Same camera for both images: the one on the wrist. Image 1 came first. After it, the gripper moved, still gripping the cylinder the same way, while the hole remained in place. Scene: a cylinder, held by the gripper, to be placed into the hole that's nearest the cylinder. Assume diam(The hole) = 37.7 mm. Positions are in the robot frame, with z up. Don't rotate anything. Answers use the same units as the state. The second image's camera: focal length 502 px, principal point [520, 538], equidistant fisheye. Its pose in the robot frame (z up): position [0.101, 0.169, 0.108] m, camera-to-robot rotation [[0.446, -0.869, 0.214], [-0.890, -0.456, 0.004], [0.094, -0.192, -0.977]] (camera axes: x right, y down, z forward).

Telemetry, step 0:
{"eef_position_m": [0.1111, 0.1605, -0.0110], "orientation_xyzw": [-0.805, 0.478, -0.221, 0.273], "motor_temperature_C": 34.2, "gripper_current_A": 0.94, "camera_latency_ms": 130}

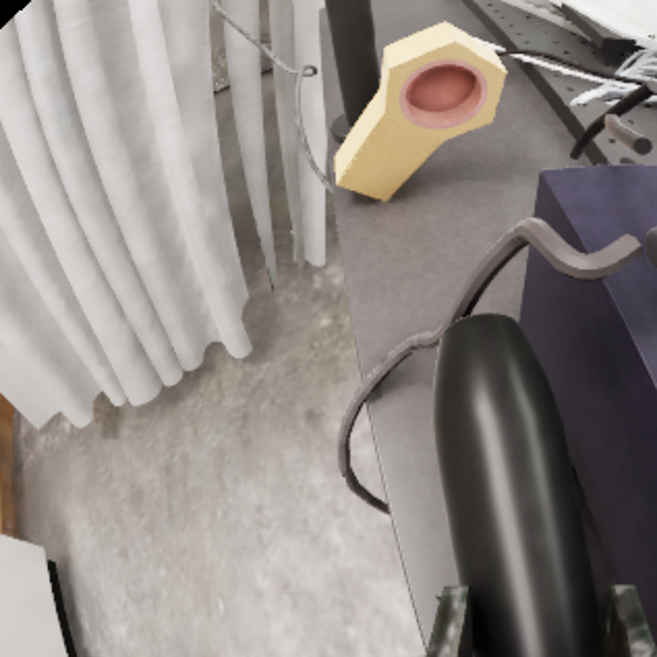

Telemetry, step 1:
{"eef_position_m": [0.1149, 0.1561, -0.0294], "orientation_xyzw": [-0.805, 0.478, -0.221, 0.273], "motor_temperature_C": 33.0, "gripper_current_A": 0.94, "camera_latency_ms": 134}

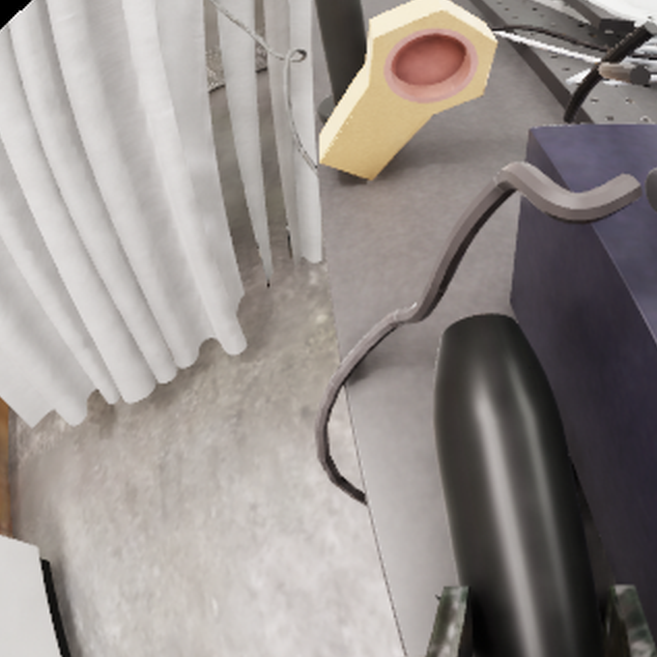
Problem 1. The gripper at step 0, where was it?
[0.1111, 0.1605, -0.0110]
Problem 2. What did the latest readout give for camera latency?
134 ms
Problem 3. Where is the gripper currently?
[0.1149, 0.1561, -0.0294]
